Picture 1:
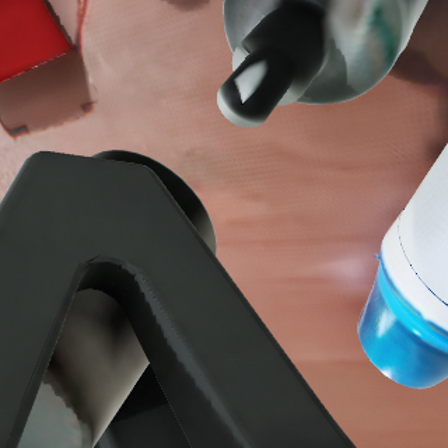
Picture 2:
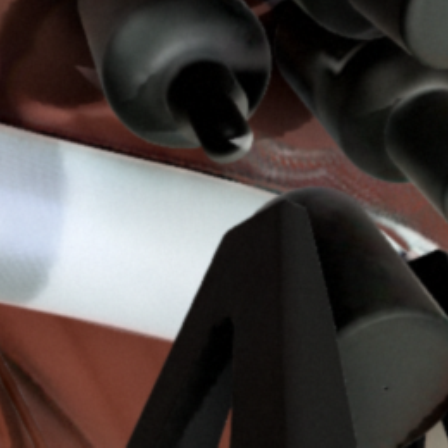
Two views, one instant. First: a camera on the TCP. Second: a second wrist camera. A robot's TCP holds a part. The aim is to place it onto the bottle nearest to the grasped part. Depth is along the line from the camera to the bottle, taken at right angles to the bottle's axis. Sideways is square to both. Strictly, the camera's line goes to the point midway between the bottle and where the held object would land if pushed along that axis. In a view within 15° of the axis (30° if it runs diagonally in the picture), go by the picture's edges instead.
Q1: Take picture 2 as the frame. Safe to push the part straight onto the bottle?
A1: Yes. It's lined up and straight, so push it straight on.

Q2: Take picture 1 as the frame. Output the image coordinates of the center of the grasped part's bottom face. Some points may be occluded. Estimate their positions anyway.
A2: (144,217)

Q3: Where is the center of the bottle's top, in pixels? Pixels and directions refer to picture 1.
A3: (242,104)

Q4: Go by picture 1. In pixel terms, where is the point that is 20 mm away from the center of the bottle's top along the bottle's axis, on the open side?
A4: (187,172)

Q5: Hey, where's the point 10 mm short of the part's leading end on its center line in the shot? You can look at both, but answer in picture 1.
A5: (101,268)

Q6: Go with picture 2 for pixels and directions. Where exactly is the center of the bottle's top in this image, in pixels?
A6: (227,140)

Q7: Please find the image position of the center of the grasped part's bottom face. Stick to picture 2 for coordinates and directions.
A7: (302,249)

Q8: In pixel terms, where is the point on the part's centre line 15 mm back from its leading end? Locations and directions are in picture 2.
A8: (341,315)

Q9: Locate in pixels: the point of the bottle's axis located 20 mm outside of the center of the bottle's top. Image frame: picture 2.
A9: (260,198)

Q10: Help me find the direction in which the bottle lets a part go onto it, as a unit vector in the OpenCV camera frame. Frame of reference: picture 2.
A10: [-0.27, -0.38, 0.88]

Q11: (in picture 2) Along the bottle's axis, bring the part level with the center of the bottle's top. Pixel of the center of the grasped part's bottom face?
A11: (240,142)

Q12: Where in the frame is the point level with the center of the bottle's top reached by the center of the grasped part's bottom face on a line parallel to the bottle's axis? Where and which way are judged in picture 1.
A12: (246,93)
